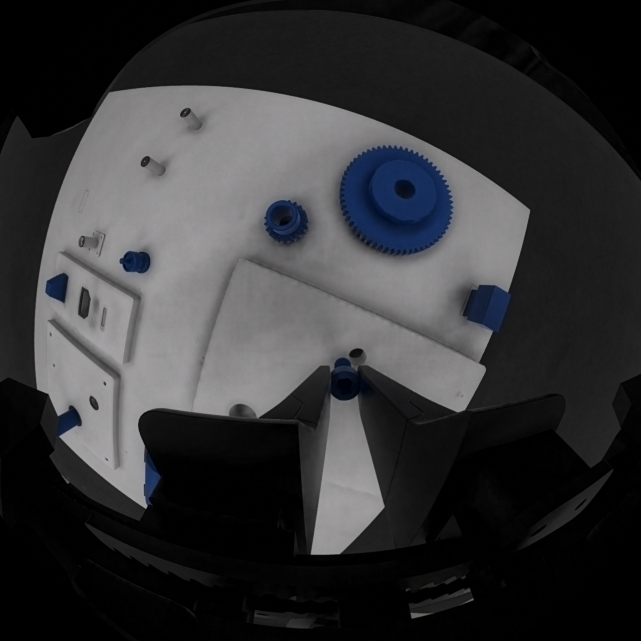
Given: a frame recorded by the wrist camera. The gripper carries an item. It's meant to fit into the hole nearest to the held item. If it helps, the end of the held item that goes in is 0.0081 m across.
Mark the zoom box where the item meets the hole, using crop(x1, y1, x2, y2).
crop(280, 310, 380, 410)
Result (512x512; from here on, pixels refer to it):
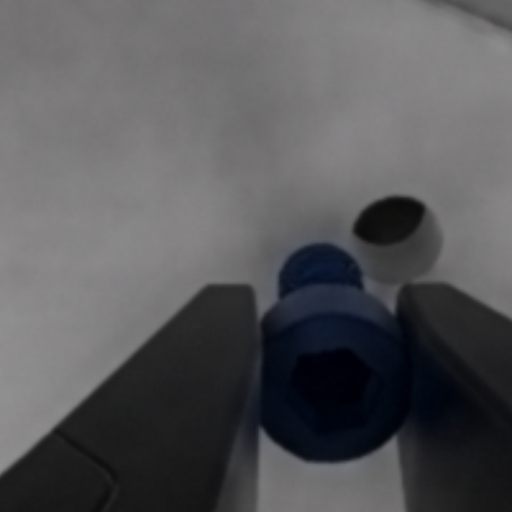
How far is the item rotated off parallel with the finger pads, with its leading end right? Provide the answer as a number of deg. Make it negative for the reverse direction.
3
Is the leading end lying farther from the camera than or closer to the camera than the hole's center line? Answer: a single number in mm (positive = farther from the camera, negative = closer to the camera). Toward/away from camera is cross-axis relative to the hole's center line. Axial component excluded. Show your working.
Leading end at (319, 281), hole at (396, 241)
Gap along the axis ≈ 2.8 mm
Pushed straight in, it lands at (318, 273)
Its miss has a component of 13.0 px farther from the camera
Scale that way ≈ 9.65 px/mm
Offset = 13.0 / 9.65 = 1.3 mm
Answer: 1.3
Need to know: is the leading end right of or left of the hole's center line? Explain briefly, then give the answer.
Leading end at (319, 281), hole at (396, 241)
Gap along the axis ≈ 2.8 mm
Pushed straight in, it lands at (318, 273)
Its miss has a component of 83.3 px left
Scale that way ≈ 10.14 px/mm
Offset = 83.3 / 10.14 = 8.2 mm
Answer: left
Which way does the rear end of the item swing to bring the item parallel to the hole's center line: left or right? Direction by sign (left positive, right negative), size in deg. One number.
0
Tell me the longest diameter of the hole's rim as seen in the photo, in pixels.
92 px
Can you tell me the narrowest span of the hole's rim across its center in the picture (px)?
86 px
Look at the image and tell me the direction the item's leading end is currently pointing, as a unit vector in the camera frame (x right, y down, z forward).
[0.04, -0.13, 0.99]
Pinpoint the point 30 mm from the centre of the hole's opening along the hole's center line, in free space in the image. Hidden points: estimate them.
(433, 346)
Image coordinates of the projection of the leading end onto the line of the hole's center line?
(399, 249)
